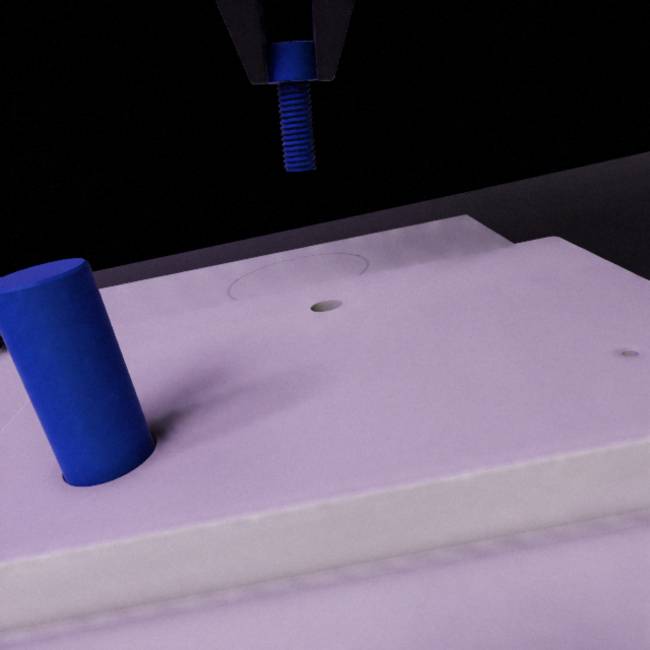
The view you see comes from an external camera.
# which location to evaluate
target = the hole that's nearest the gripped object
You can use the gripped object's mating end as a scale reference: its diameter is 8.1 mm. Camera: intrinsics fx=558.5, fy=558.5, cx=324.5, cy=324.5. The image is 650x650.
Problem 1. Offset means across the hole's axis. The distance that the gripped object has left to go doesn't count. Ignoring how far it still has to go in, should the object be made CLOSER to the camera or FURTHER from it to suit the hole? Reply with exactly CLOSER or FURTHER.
FURTHER
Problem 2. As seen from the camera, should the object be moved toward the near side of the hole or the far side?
far
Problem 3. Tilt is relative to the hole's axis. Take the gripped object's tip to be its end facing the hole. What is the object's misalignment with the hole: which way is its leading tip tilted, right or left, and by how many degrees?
Left, 6.9 degrees
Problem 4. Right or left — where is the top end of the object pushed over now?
It is pushed over to the right.
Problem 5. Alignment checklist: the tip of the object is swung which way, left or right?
left
